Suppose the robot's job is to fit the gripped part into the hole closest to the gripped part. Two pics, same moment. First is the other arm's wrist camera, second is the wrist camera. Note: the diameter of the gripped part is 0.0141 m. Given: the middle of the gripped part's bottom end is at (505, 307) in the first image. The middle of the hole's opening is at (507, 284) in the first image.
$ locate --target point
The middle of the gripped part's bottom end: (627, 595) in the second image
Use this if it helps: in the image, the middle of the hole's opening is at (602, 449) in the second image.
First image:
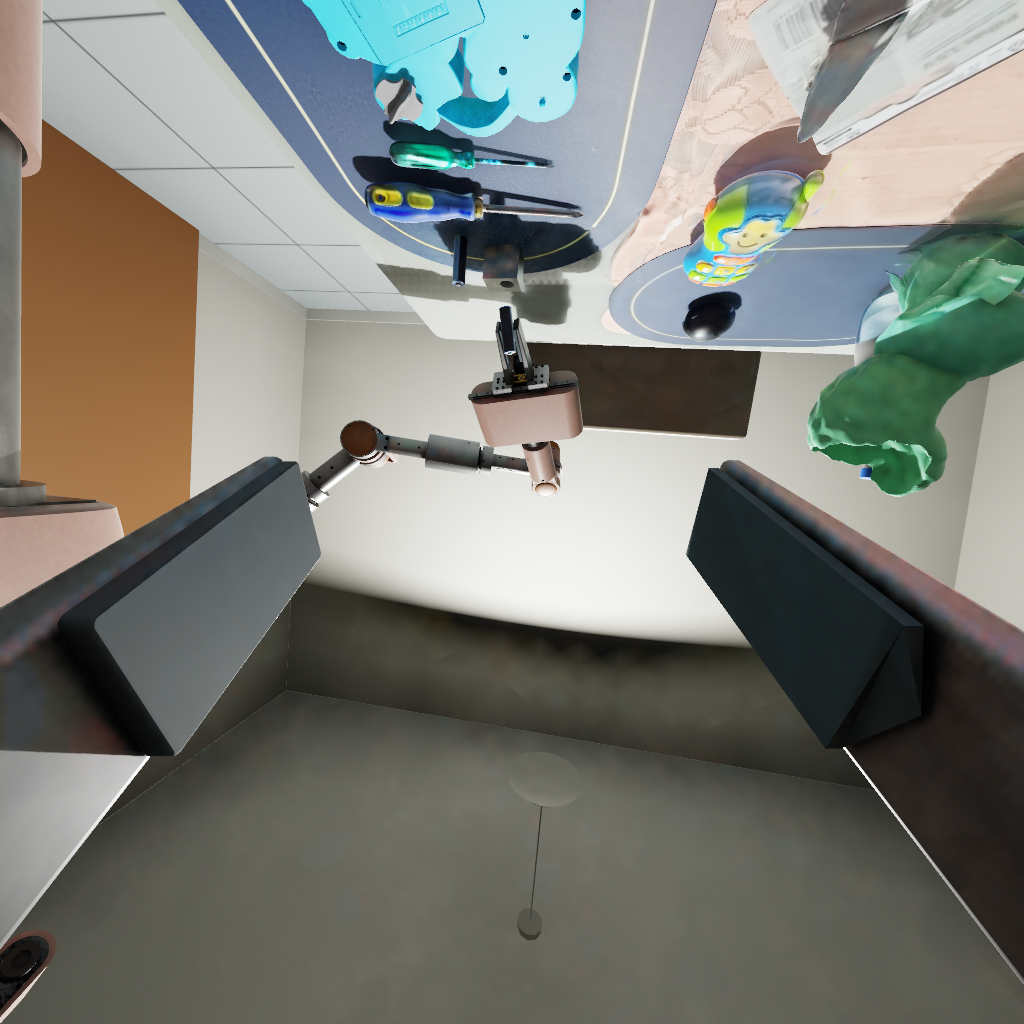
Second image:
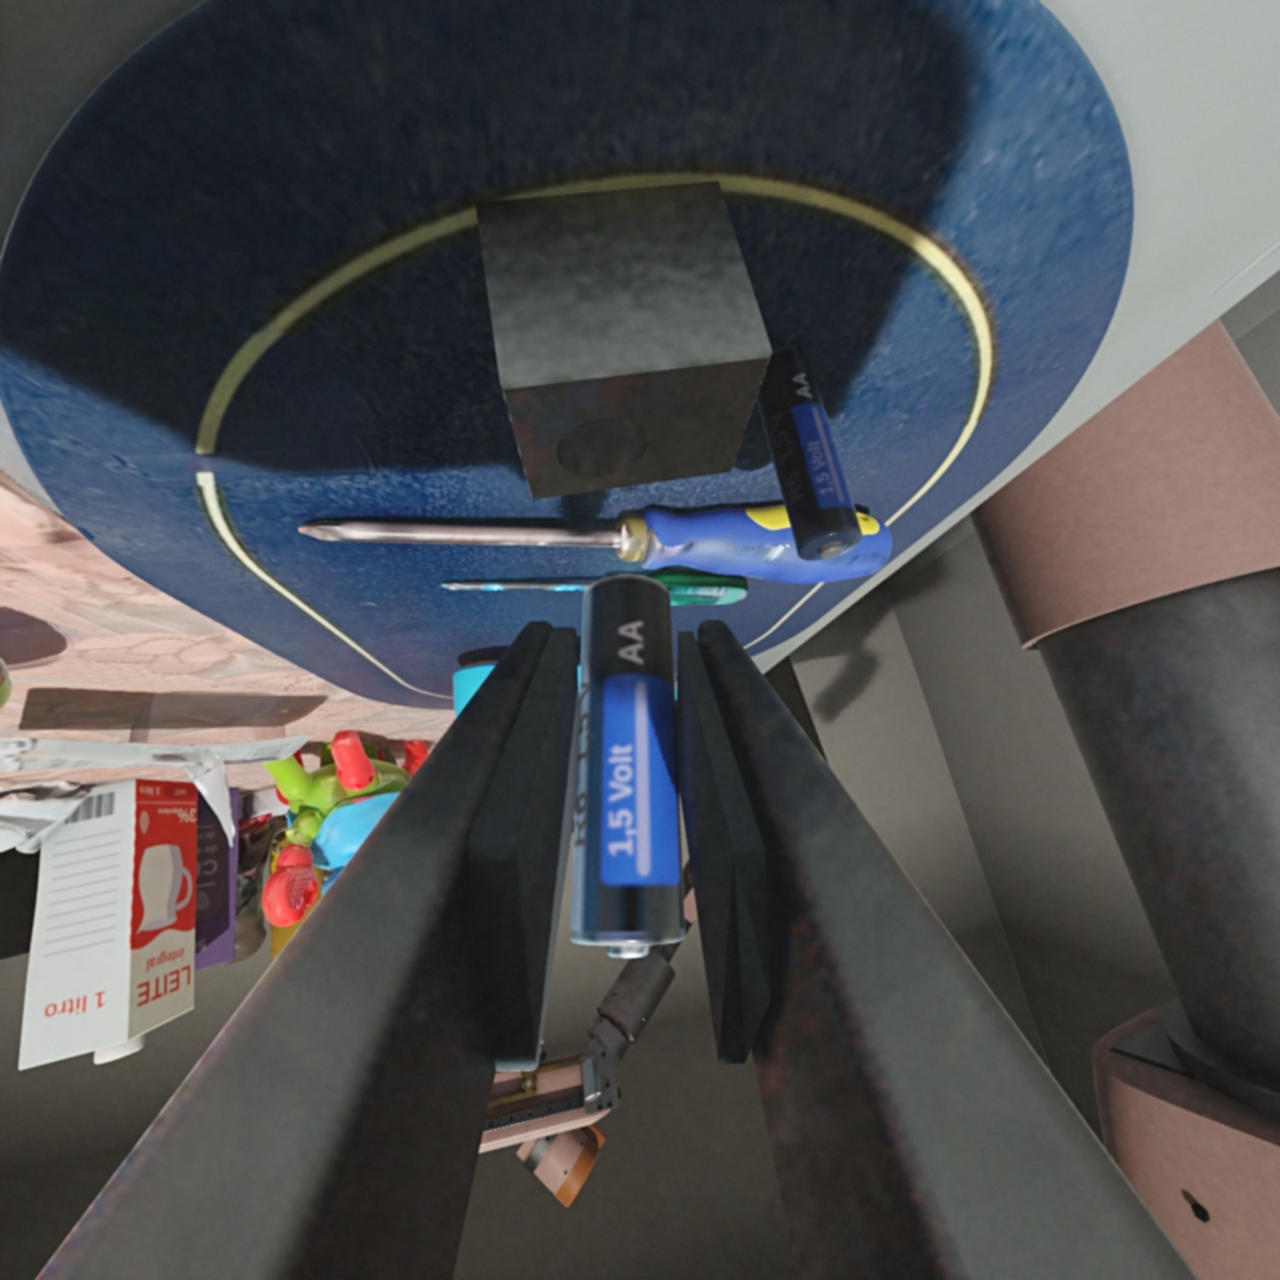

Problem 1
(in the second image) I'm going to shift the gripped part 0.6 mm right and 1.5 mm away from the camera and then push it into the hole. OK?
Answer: Not yet. That move goes the wrong way. Swing the gripped part's rear end 9° right and 10° away from the camera, pivoting on its leading end. Move the gripped part 0.6 mm right and 1.5 mm towards the camera. Then push it straight in.
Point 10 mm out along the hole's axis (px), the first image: (506, 293)
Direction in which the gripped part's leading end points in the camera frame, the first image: [-0.11, -0.98, -0.19]
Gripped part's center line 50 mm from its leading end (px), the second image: (628, 951)
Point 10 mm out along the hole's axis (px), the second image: (612, 500)
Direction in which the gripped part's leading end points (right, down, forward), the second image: [-0.01, -0.90, 0.43]
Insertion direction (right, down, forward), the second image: [-0.18, -0.94, 0.28]
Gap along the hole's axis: 26.5 mm
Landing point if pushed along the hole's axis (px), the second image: (600, 455)
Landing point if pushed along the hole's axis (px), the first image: (507, 283)
